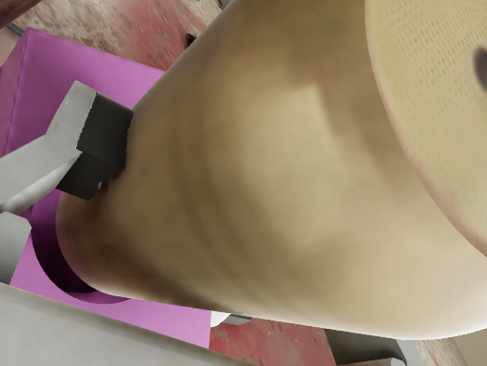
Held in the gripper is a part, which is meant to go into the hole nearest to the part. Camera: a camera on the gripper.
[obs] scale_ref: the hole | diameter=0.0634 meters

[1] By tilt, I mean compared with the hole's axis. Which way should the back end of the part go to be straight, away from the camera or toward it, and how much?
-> Away from the camera, 4 degrees.

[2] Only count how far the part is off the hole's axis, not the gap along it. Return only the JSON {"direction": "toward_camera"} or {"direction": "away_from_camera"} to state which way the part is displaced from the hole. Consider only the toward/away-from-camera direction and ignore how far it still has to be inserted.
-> {"direction": "away_from_camera"}

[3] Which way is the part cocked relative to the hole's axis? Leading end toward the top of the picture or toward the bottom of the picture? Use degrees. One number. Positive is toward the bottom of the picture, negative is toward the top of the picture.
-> 8

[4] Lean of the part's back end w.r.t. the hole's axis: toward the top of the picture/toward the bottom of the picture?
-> up
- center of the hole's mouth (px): (114, 220)
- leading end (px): (129, 220)
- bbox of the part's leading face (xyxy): [54, 150, 193, 296]
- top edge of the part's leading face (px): (129, 149)
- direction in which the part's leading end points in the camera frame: [-0.48, 0.28, 0.83]
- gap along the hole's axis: 7 mm
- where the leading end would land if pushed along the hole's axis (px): (122, 219)
